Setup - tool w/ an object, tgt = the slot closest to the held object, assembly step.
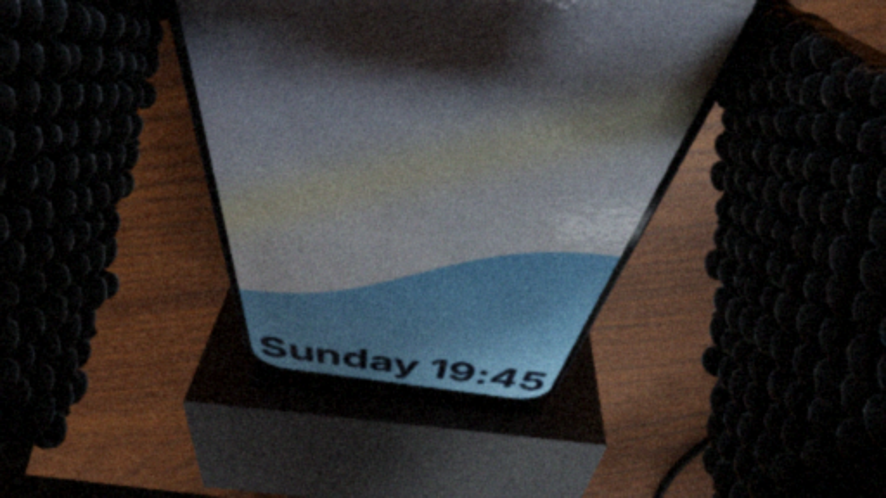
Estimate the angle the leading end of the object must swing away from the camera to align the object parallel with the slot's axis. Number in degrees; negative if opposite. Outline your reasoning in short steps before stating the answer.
Leading end at (401,373)
50 mm back along its center line: (419,252)
If it were straight, that would be at (419,221)
The difference has a component of 27.6 px closer to the camera
At about 3.31 px/mm, that's 27.6 / 3.31 = 8.3 mm
Its back end leans asin(8.3 / 50) = 10° that way, so its leading end points farther from the camera
Answer: -10
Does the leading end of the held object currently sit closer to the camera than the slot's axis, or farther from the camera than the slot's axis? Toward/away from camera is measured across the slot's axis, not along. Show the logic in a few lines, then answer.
Leading end at (401,373), slot at (397,388)
Gap along the axis ≈ 9.7 mm
Pushed straight in, it lands at (399,395)
Its miss has a component of 7.3 px closer to the camera
Scale that way ≈ 3.16 px/mm
Offset = 7.3 / 3.16 = 2.3 mm
Answer: Closer
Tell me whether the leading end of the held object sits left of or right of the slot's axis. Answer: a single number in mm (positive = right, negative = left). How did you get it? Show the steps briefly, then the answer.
Leading end at (401,373), slot at (397,388)
Gap along the axis ≈ 9.7 mm
Pushed straight in, it lands at (399,395)
Its miss has a component of 2.3 px right
Scale that way ≈ 3.8 px/mm
Offset = 2.3 / 3.8 = 0.6 mm
Answer: 0.6
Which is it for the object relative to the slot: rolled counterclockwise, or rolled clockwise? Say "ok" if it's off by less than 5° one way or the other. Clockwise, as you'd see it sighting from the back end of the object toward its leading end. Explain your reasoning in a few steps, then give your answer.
Across its leading end, its midline runs from (271,355) to (530,389)
Matched to the slot, that would run from (270,357) to (530,387)
So it's rolled about 1° clockwise
Answer: ok
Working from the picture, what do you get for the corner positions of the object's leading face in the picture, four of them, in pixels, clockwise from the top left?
(275,342), (530,375), (530,404), (267,370)
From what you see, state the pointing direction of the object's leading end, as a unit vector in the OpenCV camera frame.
[-0.11, 0.61, 0.78]
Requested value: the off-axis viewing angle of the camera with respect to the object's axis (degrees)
28°
